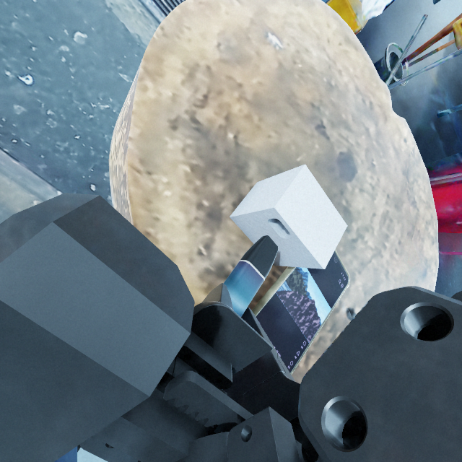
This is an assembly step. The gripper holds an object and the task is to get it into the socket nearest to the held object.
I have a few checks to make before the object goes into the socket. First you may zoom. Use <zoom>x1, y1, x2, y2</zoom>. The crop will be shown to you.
<zoom>210, 180, 360, 330</zoom>
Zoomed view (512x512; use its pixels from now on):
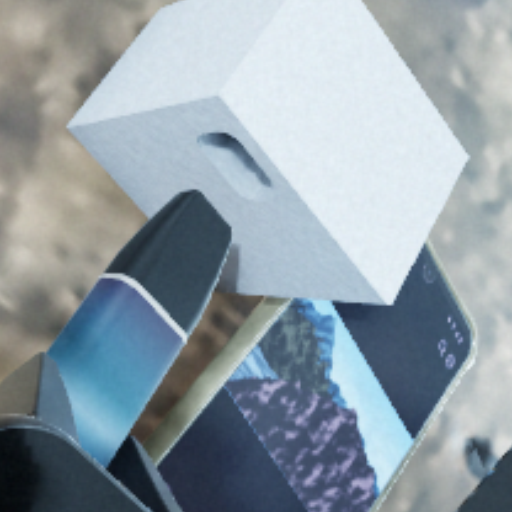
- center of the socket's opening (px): [237, 167]
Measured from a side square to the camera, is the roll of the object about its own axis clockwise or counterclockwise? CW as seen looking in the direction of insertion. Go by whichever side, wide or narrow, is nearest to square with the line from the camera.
clockwise
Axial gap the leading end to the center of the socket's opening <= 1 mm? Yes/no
no
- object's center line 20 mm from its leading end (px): [161, 282]
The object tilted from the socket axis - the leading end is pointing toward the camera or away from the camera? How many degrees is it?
1° away
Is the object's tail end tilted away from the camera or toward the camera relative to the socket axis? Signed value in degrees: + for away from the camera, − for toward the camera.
-1
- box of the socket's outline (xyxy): [197, 132, 279, 200]
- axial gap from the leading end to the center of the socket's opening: 0.0142 m
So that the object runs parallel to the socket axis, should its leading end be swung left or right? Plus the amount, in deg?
0°
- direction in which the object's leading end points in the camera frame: [0.56, -0.71, 0.42]
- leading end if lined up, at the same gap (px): [206, 214]
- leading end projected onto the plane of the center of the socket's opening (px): [241, 163]
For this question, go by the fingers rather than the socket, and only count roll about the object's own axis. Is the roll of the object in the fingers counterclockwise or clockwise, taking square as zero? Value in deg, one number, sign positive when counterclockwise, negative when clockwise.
-1
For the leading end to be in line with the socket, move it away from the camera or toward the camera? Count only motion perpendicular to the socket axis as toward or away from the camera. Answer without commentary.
away
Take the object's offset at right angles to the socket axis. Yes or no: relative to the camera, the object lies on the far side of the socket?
No
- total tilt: 1°
